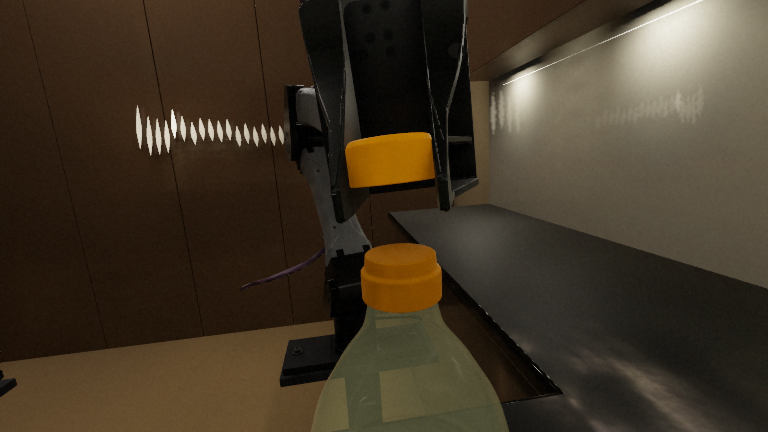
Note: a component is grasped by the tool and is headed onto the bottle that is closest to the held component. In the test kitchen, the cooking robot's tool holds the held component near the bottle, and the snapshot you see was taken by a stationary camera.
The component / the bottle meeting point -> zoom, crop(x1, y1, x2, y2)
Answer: crop(280, 110, 480, 310)
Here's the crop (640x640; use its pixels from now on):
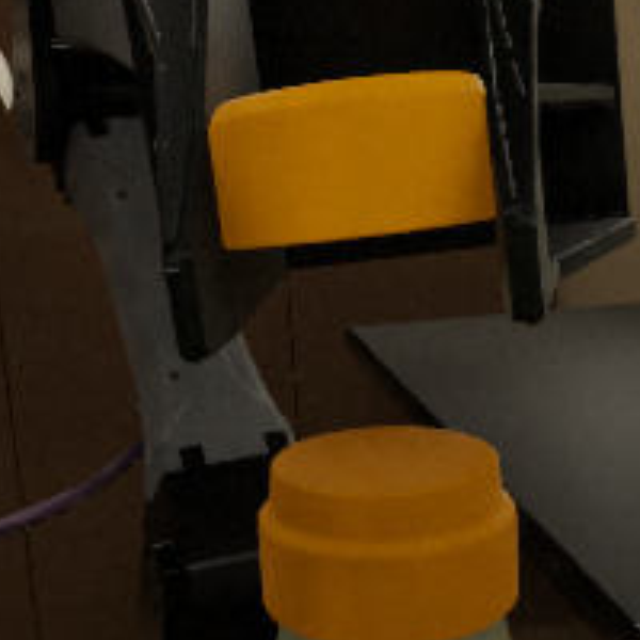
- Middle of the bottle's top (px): (382, 455)
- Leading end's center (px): (362, 231)
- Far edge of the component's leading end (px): (363, 227)
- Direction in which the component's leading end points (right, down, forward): [0.12, 0.98, 0.13]
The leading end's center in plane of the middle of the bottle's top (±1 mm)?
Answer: No
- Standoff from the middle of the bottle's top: 26 mm
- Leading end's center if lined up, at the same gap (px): (370, 233)
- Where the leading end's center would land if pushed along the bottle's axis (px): (374, 447)
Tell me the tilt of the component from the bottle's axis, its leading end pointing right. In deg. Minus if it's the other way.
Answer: 3
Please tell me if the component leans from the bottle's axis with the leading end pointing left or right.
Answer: Right
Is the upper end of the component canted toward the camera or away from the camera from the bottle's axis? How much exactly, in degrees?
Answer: Away, 3°
